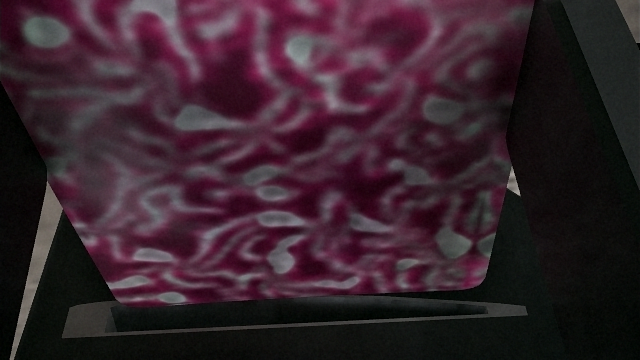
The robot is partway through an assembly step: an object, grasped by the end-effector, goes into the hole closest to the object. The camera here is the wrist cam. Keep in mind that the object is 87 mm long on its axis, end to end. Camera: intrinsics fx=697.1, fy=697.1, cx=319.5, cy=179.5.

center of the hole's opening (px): [300, 307]
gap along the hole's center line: 0.60 cm
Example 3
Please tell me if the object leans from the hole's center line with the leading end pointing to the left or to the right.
right
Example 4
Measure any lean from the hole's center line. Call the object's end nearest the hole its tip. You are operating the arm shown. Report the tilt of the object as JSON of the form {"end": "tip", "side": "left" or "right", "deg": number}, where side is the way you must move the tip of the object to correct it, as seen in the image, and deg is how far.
{"end": "tip", "side": "left", "deg": 4.7}
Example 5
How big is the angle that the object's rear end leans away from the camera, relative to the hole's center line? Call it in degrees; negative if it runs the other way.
-6.5
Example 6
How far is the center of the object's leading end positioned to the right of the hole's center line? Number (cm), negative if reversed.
0.02
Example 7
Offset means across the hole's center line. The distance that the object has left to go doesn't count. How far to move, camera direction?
2.3 mm away from the camera.
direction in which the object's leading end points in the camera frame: [0.06, 0.64, 0.77]
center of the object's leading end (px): [301, 297]
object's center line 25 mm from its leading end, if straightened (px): [302, 186]
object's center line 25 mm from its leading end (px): [286, 202]
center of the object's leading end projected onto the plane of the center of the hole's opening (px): [300, 319]
